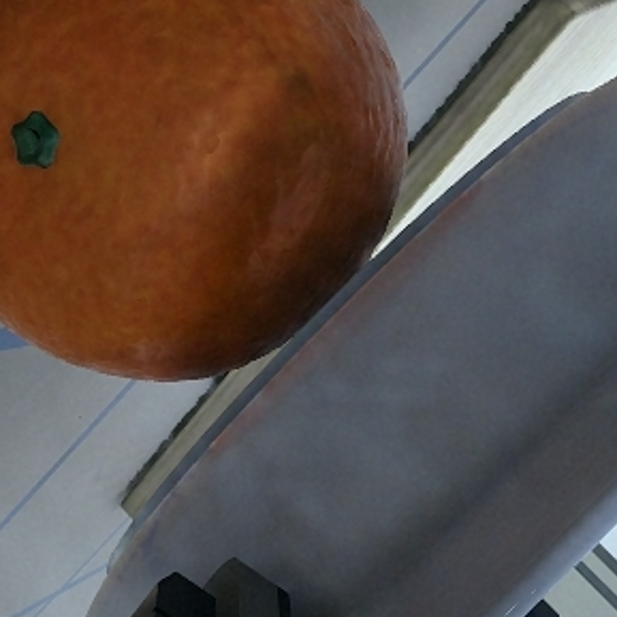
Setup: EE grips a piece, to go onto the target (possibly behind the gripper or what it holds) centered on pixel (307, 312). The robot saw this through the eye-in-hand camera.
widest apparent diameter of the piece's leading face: 684 px
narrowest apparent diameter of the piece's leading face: 73 px
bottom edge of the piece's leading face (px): (115, 576)
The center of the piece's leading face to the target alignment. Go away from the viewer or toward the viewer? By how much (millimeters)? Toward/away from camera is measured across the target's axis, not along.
Hard to tell from this view: somewhere between 0 mm and 10 mm away. A closer look or another angle would help.
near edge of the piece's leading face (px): (320, 307)
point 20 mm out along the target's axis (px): (398, 403)
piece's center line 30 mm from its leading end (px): (492, 479)
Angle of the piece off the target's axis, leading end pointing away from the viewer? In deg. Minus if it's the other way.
0
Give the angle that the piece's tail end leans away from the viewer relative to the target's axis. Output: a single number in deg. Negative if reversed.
0
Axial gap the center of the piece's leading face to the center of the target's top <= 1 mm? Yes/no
no
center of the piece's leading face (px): (351, 339)
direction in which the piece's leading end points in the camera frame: [-0.69, -0.70, 0.18]
